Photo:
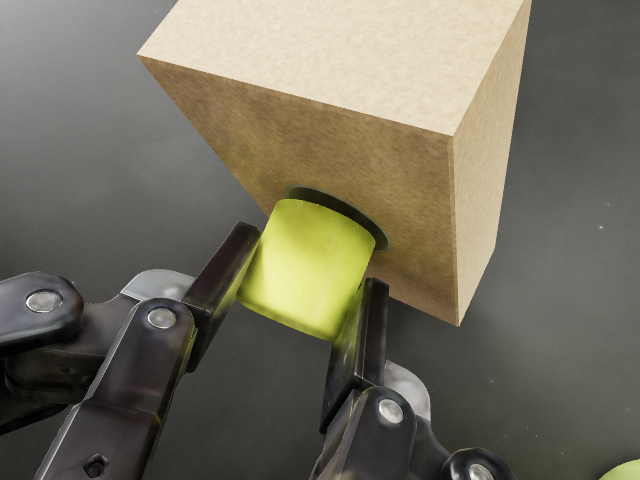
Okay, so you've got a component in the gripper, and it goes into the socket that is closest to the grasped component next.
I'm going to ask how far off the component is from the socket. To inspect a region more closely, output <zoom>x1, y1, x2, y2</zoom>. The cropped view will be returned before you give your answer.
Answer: <zoom>230, 120, 460, 350</zoom>
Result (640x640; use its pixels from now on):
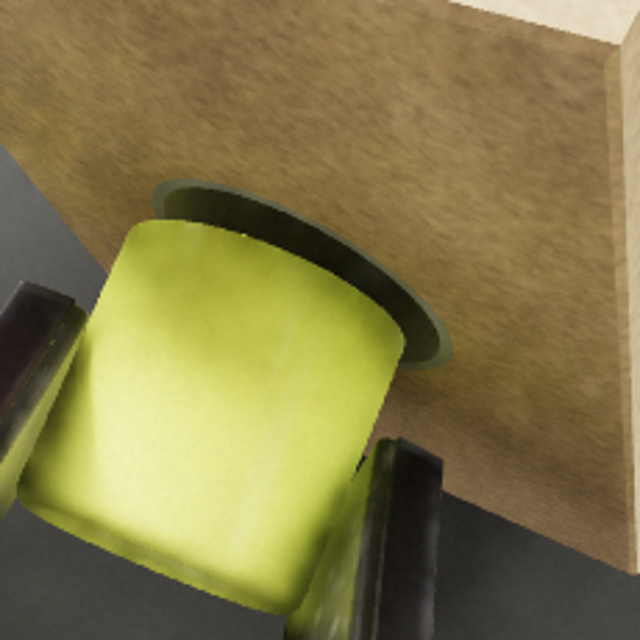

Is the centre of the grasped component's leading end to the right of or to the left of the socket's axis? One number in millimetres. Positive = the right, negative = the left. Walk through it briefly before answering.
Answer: Leading end at [265, 293], socket at [298, 280]
Gap along the axis ≈ 2.3 mm
Pushed straight in, it lands at [275, 275]
Its miss has a component of 22.4 px to the left
Scale that way ≈ 9.71 px/mm
Offset = 22.4 / 9.71 = 2.3 mm
So: -2.3

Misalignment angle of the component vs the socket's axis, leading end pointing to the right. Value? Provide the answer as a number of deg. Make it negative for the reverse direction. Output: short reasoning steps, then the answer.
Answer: Leading end at [265, 293]
20 mm back along its center line: [190, 470]
If it were straight, that would be at [169, 460]
The difference has a component of 23.1 px to the right
At about 10.06 px/mm, that's 23.1 / 10.06 = 2.3 mm
Its back end leans asin(2.3 / 20) = 7° that way, so its leading end points to the left
So: -7

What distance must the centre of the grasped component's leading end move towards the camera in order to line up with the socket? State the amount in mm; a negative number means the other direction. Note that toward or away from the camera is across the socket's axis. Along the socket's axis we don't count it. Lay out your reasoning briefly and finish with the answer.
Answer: Leading end at [265, 293], socket at [298, 280]
Gap along the axis ≈ 2.3 mm
Pushed straight in, it lands at [275, 275]
Its miss has a component of 7.1 px further from the camera
Scale that way ≈ 2.94 px/mm
Offset = 7.1 / 2.94 = 2.4 mm
So: 2.4
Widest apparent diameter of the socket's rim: 312 px
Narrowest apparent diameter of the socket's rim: 96 px
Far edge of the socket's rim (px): [276, 316]
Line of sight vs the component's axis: 73°
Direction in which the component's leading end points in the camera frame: [0.38, -0.89, 0.25]
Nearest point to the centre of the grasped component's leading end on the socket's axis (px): [288, 298]
